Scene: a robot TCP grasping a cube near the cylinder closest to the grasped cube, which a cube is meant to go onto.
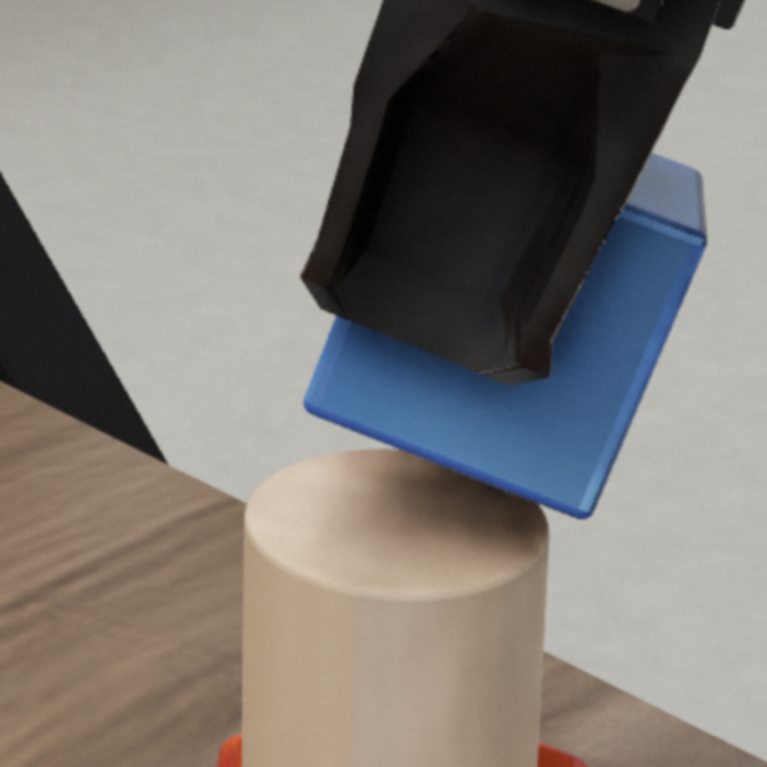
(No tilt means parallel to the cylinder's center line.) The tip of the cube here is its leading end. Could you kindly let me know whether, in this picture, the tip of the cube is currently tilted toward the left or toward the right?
The tip is tilted toward the left.

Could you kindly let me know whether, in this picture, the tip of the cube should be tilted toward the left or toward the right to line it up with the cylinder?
The tip should be tilted toward the right.

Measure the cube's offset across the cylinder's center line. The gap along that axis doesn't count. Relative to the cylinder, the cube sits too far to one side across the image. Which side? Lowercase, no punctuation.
right

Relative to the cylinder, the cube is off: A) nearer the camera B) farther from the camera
B

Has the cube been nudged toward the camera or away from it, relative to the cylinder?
Away from it

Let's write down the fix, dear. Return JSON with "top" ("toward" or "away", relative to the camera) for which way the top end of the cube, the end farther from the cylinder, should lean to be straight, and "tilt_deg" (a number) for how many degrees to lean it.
{"top": "toward", "tilt_deg": 9.8}

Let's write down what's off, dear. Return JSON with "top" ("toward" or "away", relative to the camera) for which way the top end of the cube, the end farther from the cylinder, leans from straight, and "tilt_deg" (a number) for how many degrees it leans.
{"top": "away", "tilt_deg": 9.8}

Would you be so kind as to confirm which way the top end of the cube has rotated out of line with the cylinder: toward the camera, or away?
Away
